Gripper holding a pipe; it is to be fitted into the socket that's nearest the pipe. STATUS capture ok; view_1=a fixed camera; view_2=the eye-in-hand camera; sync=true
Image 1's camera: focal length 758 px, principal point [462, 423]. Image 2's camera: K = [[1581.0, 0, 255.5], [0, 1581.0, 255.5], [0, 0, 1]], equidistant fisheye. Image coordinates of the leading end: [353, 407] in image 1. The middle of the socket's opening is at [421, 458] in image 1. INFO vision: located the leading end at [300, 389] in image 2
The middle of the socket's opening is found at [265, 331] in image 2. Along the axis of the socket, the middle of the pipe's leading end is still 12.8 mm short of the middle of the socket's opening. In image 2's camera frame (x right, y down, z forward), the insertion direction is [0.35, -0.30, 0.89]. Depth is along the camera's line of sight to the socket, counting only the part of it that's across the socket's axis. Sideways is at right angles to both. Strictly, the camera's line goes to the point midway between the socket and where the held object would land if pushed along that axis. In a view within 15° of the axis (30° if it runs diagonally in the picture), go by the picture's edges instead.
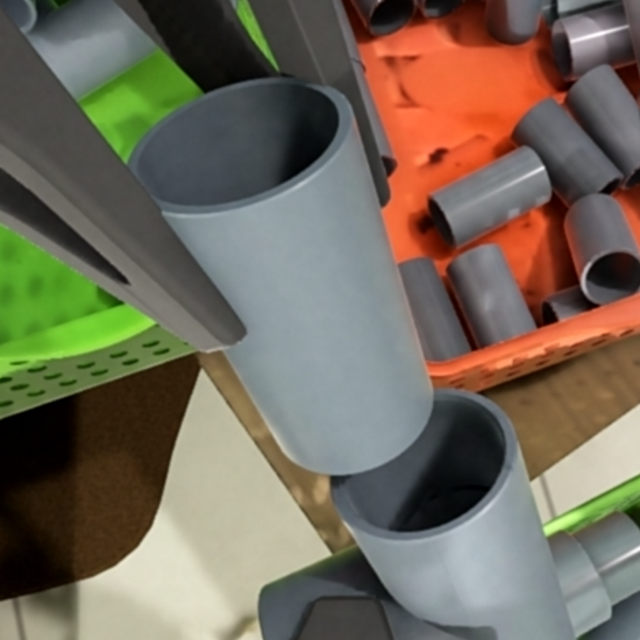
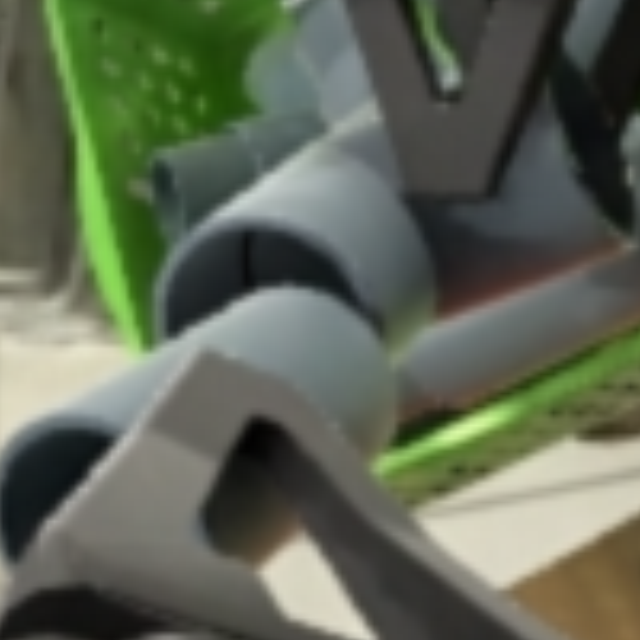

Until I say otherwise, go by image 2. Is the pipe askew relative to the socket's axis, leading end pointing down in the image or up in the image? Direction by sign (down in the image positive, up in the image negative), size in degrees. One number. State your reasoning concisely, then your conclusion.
Leading end at [300, 389]
10 mm back along its center line: [270, 411]
If it were straight, that would be at [276, 416]
The difference has a component of 3.7 px up in the image
At about 6.56 px/mm, that's 3.7 / 6.56 = 0.6 mm
Its rear end leans asin(0.6 / 10) = 3° that way, so its leading end points down in the image
Final answer: +3
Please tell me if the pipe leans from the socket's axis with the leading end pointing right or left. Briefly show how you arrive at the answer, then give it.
Leading end at [300, 389]
10 mm back along its center line: [270, 411]
If it were straight, that would be at [276, 416]
The difference has a component of 6.6 px left
At about 6.85 px/mm, that's 6.6 / 6.85 = 1.0 mm
Its rear end leans asin(1.0 / 10) = 6° that way, so its leading end points right
Final answer: Right
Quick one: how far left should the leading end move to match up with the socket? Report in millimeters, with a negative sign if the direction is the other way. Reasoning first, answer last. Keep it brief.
Leading end at [300, 389], socket at [265, 331]
Gap along the axis ≈ 12.8 mm
Pushed straight in, it lands at [328, 357]
Its miss has a component of 64.1 px right
Scale that way ≈ 6.27 px/mm
Offset = 64.1 / 6.27 = 10.2 mm
Final answer: +10.2
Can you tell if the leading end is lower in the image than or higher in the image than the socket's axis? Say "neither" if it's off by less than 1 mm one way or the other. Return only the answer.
Lower
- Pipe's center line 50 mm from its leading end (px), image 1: [255, 181]
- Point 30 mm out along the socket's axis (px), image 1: [370, 348]
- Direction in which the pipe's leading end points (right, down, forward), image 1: [0.15, 0.60, 0.79]
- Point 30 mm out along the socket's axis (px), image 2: [188, 406]
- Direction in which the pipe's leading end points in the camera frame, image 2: [0.44, -0.23, 0.87]
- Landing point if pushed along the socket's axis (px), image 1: [375, 449]
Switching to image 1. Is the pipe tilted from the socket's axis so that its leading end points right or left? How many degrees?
Left, 3°
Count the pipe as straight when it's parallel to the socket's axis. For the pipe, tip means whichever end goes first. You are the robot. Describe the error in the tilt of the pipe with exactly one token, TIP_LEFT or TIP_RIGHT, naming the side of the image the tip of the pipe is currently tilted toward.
TIP_LEFT
